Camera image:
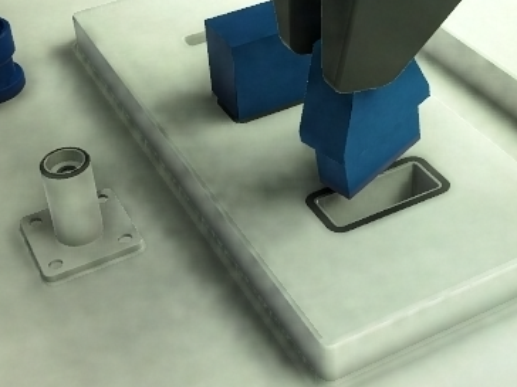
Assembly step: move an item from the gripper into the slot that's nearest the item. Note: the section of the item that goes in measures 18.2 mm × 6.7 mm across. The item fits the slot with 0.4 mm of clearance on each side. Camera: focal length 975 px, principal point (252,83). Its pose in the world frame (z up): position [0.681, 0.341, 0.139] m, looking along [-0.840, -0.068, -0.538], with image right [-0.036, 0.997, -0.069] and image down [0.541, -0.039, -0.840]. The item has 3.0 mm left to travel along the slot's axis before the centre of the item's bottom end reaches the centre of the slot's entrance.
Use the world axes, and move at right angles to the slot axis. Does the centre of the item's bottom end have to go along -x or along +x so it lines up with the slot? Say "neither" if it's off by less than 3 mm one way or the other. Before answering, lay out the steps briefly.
Move right ≈ 1.1 mm, along [0.07, 1.00, 0.00]
Move to the far side ≈ -4.9 mm, along [-1.00, 0.07, 0.00]
x: 1.1 × 0.07 + -4.9 × -1.0 = 5.0 mm
Final answer: +x
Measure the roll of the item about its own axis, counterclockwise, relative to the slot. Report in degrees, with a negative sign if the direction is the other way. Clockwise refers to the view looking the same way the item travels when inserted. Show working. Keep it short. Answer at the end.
Across its leading end, its midline runs from (334,191) to (405,130)
Matched to the slot, that would run from (324,183) to (415,138)
So it's rolled about 16° counterclockwise
Final answer: 16
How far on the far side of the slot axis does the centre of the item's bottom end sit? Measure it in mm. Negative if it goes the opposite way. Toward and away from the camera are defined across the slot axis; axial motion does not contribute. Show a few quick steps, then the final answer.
Leading end at (371,160), slot at (378,192)
Gap along the axis ≈ 3.0 mm
Pushed straight in, it lands at (371,174)
Its miss has a component of 18.4 px to the far side
Scale that way ≈ 3.73 px/mm
Offset = 18.4 / 3.73 = 4.9 mm
Final answer: 4.9
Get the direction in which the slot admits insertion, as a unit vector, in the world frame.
[0.00, 0.00, -1.00]
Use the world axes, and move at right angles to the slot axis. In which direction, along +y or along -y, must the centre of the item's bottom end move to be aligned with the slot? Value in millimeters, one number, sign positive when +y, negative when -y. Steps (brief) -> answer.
Move right ≈ 1.1 mm, along [0.07, 1.00, 0.00]
Move to the far side ≈ -4.9 mm, along [-1.00, 0.07, 0.00]
y: 1.1 × 1.0 + -4.9 × 0.07 = 0.8 mm
Final answer: 0.8
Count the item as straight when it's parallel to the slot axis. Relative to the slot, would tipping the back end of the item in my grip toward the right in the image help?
Yes
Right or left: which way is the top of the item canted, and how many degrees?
Left, 5 degrees
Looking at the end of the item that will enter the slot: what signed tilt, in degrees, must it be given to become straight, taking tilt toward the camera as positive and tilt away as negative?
7°
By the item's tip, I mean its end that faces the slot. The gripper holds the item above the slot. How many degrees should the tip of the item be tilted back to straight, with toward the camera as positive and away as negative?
+7°
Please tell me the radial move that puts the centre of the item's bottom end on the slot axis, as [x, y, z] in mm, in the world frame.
[5.0, 0.8, 0.0]
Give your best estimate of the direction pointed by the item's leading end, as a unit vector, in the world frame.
[-0.11, 0.09, -0.99]
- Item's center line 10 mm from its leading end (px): (365,115)
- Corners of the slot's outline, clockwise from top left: (315,199), (414,161), (440,185), (338,225)
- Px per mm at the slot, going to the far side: 3.8
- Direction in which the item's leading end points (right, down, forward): [0.16, 0.77, 0.62]
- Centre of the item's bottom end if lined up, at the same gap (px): (378,178)
